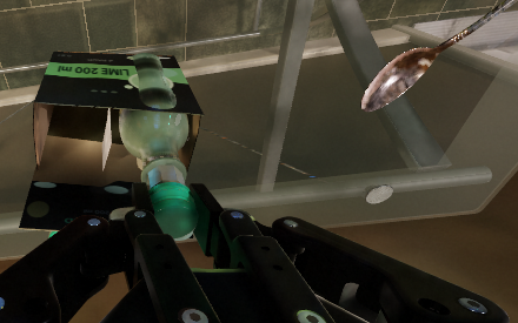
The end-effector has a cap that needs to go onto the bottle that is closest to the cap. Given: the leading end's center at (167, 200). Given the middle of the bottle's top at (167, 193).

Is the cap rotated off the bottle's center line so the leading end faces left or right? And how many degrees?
0°
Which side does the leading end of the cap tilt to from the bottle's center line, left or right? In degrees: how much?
0°
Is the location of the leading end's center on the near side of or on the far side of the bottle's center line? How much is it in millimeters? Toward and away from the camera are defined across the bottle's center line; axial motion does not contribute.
Near side, 1.7 mm
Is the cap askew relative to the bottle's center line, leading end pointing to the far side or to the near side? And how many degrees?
0°
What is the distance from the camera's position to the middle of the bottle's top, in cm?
17.0 cm
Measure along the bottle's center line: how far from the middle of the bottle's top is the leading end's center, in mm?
6.5 mm
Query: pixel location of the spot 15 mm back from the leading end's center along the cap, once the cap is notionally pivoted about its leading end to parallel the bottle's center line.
(172, 221)
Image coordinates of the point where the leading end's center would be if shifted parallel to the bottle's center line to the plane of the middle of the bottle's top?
(166, 191)
